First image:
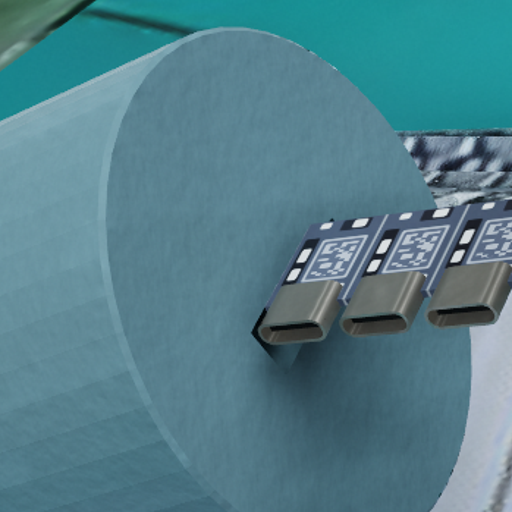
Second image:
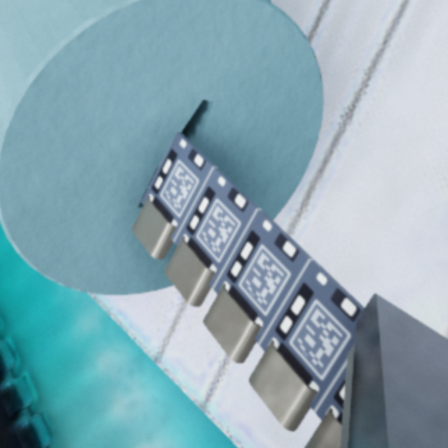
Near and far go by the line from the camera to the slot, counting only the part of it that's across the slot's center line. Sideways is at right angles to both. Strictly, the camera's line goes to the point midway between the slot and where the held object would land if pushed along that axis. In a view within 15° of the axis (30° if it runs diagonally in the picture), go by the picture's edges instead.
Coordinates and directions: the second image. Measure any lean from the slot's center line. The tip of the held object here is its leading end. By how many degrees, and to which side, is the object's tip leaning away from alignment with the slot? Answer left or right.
7 degrees, left

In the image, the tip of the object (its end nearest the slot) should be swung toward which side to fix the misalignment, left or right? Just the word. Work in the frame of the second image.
right

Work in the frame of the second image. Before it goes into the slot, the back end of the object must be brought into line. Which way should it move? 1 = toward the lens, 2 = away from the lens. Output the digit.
1

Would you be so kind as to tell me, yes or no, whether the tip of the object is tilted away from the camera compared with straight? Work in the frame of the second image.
No

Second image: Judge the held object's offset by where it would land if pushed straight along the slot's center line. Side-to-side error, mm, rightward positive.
-5.9 mm
